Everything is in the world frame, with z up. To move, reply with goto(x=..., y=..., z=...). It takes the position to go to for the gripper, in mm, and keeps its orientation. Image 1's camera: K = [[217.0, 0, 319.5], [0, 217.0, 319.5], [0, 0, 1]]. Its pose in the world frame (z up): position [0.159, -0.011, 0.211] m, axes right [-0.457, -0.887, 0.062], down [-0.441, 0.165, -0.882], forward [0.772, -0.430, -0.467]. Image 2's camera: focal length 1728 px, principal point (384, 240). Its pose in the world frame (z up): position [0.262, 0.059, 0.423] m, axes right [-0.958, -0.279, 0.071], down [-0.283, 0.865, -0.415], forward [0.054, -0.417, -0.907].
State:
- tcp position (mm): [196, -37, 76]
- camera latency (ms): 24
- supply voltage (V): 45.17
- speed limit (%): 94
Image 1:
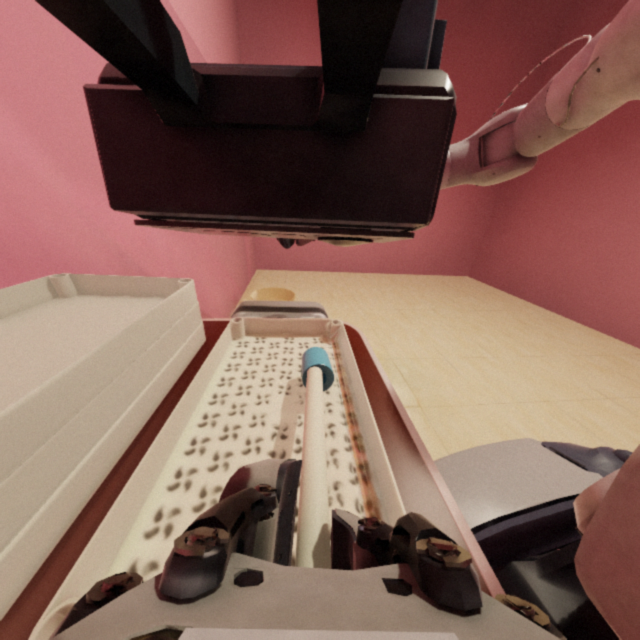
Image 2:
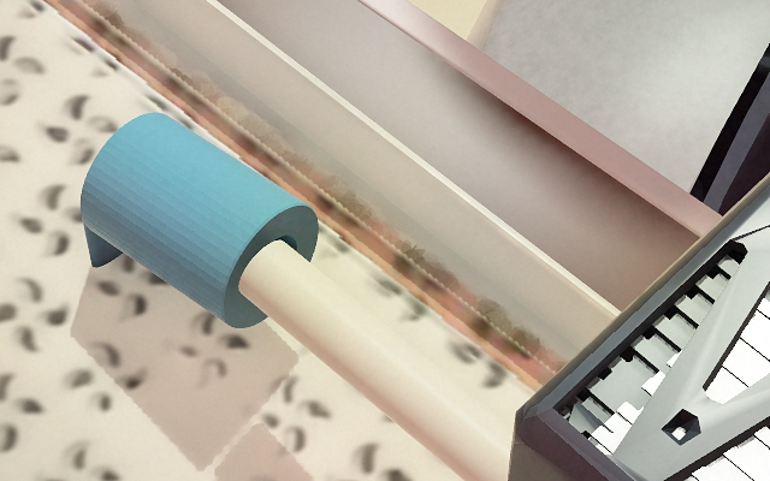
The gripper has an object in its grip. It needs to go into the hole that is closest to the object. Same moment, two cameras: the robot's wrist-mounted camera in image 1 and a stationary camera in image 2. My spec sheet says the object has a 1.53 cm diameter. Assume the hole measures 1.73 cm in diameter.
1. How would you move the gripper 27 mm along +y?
goto(x=196, y=-10, z=76)
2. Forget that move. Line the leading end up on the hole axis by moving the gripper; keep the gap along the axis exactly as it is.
goto(x=193, y=-40, z=68)
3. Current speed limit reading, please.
94%
